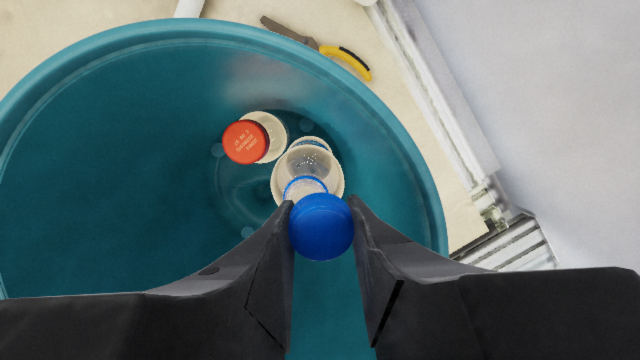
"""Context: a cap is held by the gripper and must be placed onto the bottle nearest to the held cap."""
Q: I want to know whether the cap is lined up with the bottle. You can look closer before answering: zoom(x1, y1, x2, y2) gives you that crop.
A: zoom(250, 140, 370, 260)
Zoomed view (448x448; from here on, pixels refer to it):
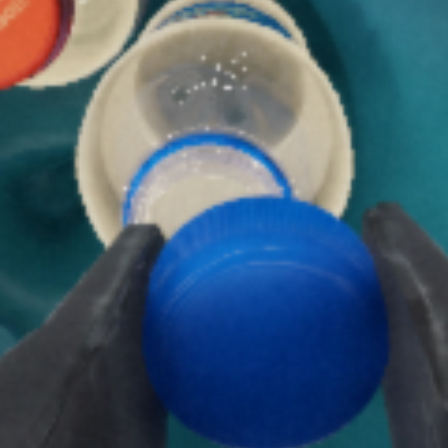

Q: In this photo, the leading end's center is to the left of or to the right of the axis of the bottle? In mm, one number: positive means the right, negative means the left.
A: +8.3

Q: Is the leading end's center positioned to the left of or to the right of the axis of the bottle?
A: right

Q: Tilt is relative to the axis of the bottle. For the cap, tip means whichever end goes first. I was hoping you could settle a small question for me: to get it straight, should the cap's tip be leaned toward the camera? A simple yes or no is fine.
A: No

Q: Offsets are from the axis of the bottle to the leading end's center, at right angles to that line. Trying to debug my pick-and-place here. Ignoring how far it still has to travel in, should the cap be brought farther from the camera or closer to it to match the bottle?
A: Farther

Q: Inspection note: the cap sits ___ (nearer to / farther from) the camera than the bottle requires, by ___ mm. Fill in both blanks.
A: Nearer to, 2.2 mm
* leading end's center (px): x=264, y=302
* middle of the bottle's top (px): x=207, y=239
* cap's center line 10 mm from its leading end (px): x=266, y=342
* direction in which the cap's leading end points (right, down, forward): [-0.02, -0.34, 0.94]
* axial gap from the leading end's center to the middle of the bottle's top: 35.8 mm
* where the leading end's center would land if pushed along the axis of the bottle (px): x=258, y=227
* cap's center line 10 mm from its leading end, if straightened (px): x=266, y=331
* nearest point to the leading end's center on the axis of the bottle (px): x=200, y=318
